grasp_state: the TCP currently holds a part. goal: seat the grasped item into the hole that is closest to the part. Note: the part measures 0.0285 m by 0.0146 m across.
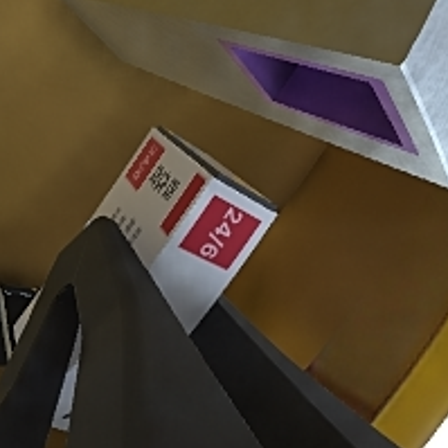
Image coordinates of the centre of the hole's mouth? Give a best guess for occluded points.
(313, 93)
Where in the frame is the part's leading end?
(213, 162)
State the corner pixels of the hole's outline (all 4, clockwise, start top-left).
(229, 45), (369, 82), (403, 146), (272, 101)
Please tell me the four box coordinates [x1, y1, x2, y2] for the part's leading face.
[155, 122, 281, 209]
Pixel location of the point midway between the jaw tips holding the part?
(121, 253)
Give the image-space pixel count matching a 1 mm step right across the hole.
6.0
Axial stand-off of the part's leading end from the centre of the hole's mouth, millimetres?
17.4 mm
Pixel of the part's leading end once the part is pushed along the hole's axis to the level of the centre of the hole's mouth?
(269, 86)
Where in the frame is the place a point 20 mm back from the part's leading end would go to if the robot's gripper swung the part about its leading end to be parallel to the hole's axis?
(141, 251)
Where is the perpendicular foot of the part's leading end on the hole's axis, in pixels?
(252, 179)
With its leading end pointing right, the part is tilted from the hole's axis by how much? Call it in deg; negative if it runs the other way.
-3.7
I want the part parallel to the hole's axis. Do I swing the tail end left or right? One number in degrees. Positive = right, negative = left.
-3.7
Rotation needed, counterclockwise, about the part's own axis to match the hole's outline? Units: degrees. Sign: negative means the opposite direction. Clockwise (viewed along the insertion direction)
-12.1
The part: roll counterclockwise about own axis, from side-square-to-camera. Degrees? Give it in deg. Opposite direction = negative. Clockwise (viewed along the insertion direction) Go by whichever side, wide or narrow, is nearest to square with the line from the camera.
-31.3
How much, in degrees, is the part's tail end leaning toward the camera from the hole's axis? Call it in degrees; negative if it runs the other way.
-10.7
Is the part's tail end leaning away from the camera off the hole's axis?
yes
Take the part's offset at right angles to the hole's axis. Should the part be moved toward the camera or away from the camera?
toward the camera
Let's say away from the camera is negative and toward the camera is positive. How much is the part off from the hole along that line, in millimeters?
-10.4 mm
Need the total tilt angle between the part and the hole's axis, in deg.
11.3
